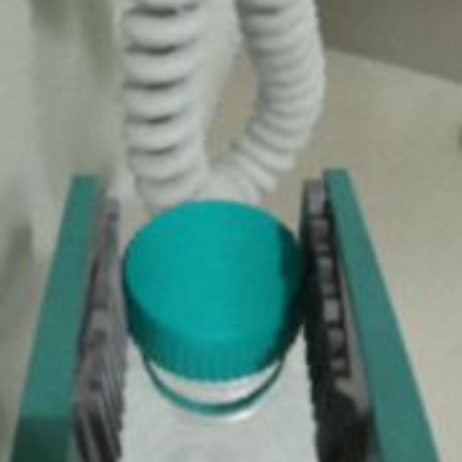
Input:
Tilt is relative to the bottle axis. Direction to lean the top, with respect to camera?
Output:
Toward the camera.

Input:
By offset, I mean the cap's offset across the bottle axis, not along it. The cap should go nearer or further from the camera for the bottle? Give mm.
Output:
Further, 1.8 mm.
